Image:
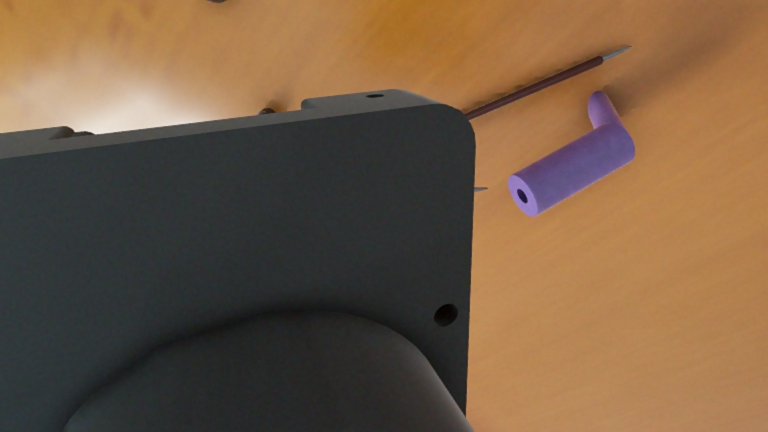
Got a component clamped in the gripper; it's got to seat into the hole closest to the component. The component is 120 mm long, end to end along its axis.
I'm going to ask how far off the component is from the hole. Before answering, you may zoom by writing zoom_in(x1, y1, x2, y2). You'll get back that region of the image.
zoom_in(460, 130, 560, 230)
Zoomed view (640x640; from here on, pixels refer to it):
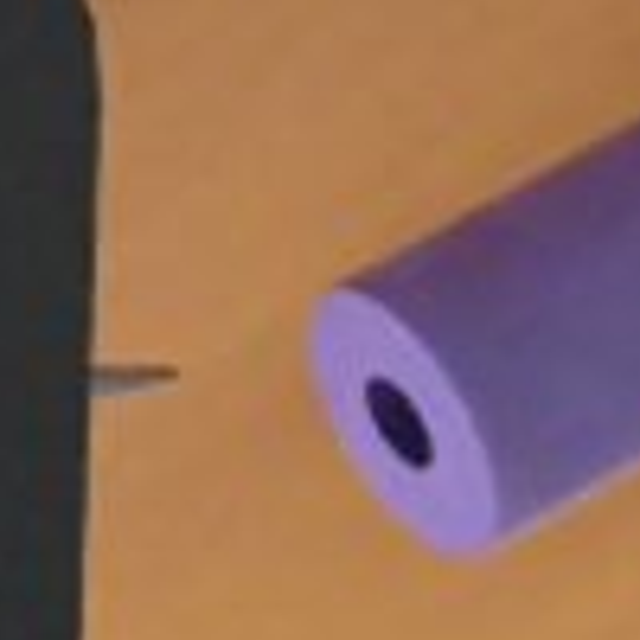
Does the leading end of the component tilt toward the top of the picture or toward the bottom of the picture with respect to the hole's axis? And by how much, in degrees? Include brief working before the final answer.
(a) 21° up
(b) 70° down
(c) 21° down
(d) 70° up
Leading end at (181, 372)
10 mm back along its center line: (19, 391)
If it were straight, that would be at (35, 453)
The difference has a component of 61.6 px toward the top of the picture
At about 17.35 px/mm, that's 61.6 / 17.35 = 3.6 mm
Its tail end leans asin(3.6 / 10) = 21° that way, so its leading end points toward the bottom of the picture
Answer: c
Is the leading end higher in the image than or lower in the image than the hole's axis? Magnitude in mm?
higher, 8.5 mm
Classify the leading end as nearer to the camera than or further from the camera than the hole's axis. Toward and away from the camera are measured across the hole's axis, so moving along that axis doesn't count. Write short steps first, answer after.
Leading end at (181, 372), hole at (398, 422)
Gap along the axis ≈ 7.4 mm
Pushed straight in, it lands at (288, 314)
Its miss has a component of 39.9 px further from the camera
Scale that way ≈ 7.06 px/mm
Offset = 39.9 / 7.06 = 5.7 mm
Answer: further
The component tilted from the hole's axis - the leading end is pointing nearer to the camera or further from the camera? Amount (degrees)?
further, 6°
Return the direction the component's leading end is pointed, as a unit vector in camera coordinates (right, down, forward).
[0.98, -0.12, 0.19]
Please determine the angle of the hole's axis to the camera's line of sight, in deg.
67°
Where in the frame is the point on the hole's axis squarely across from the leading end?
(288, 484)
